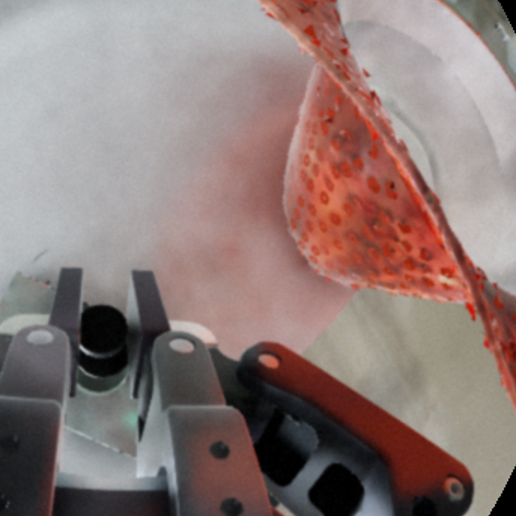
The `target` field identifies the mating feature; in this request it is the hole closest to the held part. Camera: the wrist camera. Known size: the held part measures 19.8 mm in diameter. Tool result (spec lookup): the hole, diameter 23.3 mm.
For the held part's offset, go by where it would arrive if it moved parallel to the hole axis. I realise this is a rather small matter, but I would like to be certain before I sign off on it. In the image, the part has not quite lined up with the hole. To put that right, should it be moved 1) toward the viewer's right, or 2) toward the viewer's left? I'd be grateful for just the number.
2
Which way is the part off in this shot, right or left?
It's off to the right.
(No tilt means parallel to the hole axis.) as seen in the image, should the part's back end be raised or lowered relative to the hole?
it should be lowered.
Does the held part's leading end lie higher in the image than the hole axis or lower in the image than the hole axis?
Higher
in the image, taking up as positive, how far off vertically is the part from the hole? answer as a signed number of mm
+4 mm
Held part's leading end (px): [103, 352]
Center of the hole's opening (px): [98, 363]
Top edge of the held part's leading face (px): [102, 326]
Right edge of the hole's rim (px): [130, 362]
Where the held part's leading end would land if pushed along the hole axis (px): [103, 352]
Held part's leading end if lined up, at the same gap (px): [97, 364]
